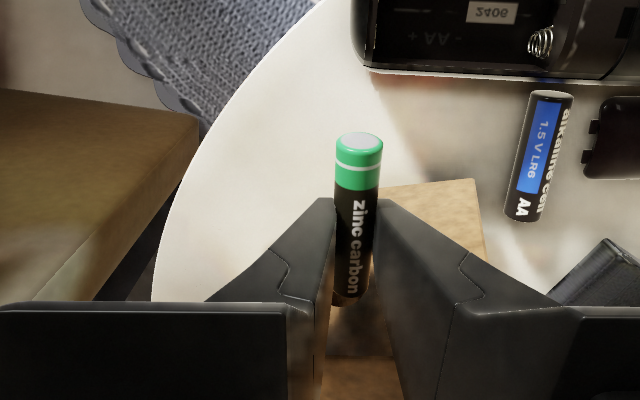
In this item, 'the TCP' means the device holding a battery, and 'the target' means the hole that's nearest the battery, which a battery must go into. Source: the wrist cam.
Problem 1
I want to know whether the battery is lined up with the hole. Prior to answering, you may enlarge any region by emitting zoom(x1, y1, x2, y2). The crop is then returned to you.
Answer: zoom(240, 130, 450, 340)
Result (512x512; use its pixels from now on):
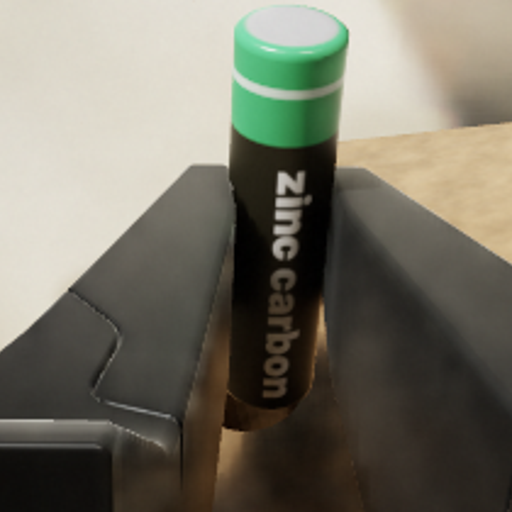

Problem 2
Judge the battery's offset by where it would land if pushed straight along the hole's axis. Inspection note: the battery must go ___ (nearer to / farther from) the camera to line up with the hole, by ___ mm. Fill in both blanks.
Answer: Farther from, 2 mm

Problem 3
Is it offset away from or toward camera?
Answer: Toward

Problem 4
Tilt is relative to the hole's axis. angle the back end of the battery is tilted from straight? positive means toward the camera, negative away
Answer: +9°

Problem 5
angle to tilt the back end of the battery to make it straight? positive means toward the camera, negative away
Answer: -9°

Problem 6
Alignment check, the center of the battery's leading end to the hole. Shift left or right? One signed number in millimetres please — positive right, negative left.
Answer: -2

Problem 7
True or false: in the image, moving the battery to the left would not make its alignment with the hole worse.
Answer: True
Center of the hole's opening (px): (253, 398)
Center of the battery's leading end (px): (265, 385)
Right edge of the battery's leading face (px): (309, 381)
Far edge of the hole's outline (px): (246, 369)
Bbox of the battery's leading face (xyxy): [221, 354, 310, 419]
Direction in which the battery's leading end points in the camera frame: [-0.02, 0.83, 0.55]
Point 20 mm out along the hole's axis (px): (215, 252)
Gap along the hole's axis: 3 mm
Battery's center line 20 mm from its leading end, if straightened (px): (227, 234)
